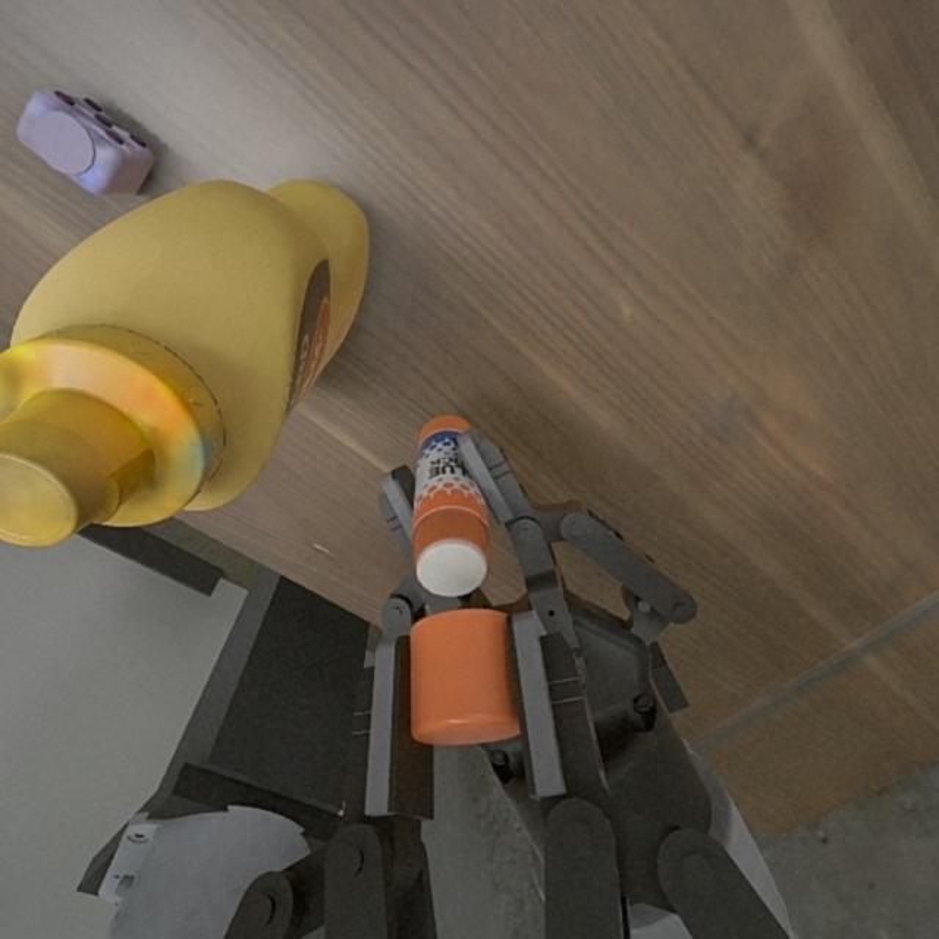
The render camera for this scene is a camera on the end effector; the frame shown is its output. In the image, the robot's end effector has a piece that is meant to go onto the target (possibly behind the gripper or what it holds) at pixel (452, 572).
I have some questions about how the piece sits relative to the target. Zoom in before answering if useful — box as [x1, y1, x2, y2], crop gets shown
[300, 490, 680, 870]
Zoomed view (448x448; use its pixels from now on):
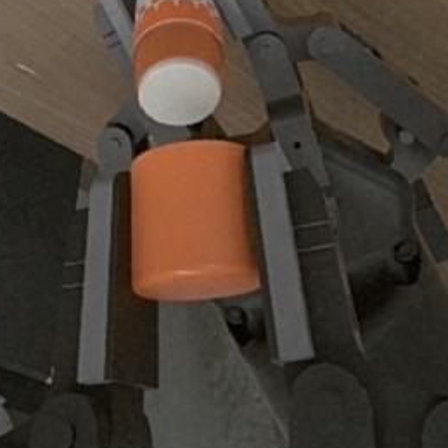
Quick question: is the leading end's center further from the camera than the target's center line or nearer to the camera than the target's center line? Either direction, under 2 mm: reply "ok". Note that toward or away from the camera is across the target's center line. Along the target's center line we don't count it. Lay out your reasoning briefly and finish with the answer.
Leading end at (193, 163), target at (180, 97)
Gap along the axis ≈ 30.8 mm
Pushed straight on, it lands at (187, 74)
Its miss has a component of 22.5 px nearer to the camera
Scale that way ≈ 2.89 px/mm
Offset = 22.5 / 2.89 = 7.8 mm
So: nearer
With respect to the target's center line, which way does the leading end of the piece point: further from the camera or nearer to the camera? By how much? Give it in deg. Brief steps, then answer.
If it were straight, the piece would be seen about 47° from end-on
It's seen about 71° from end-on
Its back end leans 71 - 47 = 24° further from the camera, so its leading end points nearer to the camera
So: nearer, 24 deg
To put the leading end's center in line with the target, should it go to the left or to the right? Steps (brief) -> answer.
Leading end at (193, 163), target at (180, 97)
Gap along the axis ≈ 30.8 mm
Pushed straight on, it lands at (187, 74)
Its miss has a component of 8.2 px to the right
Scale that way ≈ 3.72 px/mm
Offset = 8.2 / 3.72 = 2.2 mm
So: left
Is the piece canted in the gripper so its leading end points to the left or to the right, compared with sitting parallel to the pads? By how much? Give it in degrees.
0 deg
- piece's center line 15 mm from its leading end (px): (198, 236)
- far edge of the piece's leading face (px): (194, 183)
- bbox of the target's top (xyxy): [138, 63, 221, 128]
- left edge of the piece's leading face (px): (131, 168)
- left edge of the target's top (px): (138, 100)
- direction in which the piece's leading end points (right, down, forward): [-0.08, -0.79, 0.60]
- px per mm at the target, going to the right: 3.7
